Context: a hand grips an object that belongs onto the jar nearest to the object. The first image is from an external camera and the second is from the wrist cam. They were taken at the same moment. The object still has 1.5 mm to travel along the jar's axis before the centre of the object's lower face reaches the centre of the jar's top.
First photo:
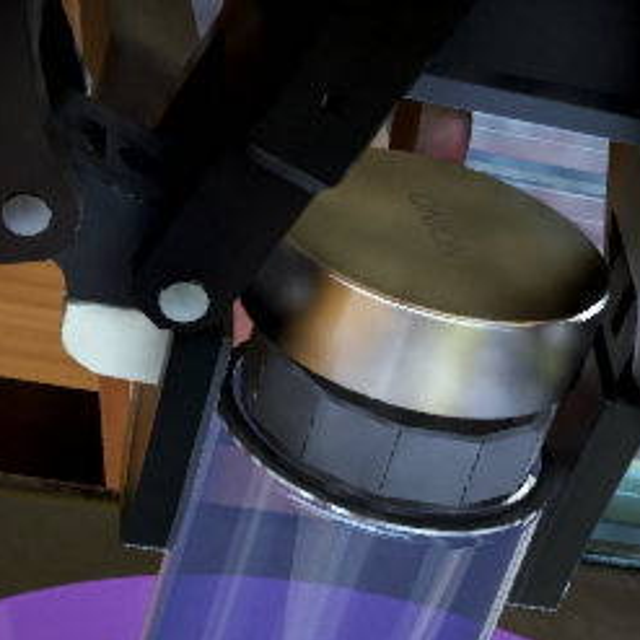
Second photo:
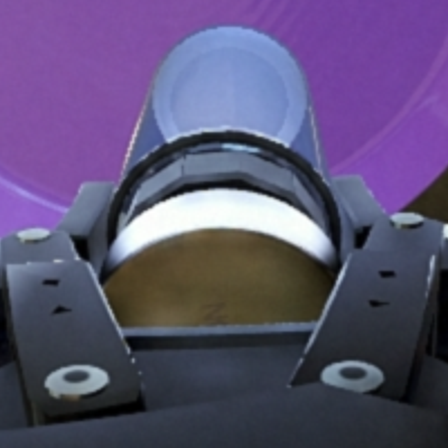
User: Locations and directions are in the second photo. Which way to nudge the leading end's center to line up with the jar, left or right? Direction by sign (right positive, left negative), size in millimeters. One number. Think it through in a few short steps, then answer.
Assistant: Leading end at (222, 301), jar at (222, 269)
Gap along the axis ≈ 1.5 mm
Pushed straight on, it lands at (222, 296)
Its miss has a component of 1.3 px right
Scale that way ≈ 5.77 px/mm
Offset = 1.3 / 5.77 = 0.2 mm
So: -0.2
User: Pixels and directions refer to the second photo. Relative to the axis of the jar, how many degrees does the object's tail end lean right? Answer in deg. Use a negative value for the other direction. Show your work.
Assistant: Leading end at (222, 301)
10 mm back along its center line: (221, 333)
If it were straight, that would be at (220, 334)
The difference has a component of 1.0 px right
At about 6.13 px/mm, that's 1.0 / 6.13 = 0.2 mm
Its tail end leans asin(0.2 / 10) = 1° that way, so its leading end points left
So: 1
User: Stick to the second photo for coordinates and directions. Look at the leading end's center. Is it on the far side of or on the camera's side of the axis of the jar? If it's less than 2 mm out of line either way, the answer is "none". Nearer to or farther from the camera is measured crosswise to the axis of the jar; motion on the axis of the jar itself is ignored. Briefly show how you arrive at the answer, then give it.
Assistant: The second photo: leading end at (222, 301), jar at (222, 269)
The first photo: leading end at (408, 318), jar at (409, 351)
Let g be the gap along the axis, d the offset away from the second photo's camera, and s the offset to the right in the second photo
s ≈ 0.2 mm
In the second photo it looks 5.5 mm out along the axis: 0.51 g + 0.86 d = 5.5
In the first photo it looks 3.8 mm out along the axis: 0.89 g + 0.45 d - 0.1 s = 3.8
Solving: g = 1.5 mm, d = 5.5 mm
So: Far side
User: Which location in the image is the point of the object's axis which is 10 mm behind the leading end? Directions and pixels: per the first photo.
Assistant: (431, 246)
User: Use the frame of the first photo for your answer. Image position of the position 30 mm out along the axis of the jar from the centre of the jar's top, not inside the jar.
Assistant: (487, 125)
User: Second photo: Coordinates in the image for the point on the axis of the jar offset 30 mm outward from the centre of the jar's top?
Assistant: (217, 376)
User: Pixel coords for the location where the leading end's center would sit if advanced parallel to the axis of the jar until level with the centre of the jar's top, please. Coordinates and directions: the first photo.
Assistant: (405, 328)
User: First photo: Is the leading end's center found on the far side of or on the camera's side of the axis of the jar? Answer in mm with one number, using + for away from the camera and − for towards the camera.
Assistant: 5.3
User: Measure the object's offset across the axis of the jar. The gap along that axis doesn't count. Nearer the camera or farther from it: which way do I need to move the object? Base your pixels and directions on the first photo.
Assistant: Nearer the camera.
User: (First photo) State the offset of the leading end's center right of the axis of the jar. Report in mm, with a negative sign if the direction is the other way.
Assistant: -1.4
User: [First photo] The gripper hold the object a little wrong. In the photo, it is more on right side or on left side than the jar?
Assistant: Left side
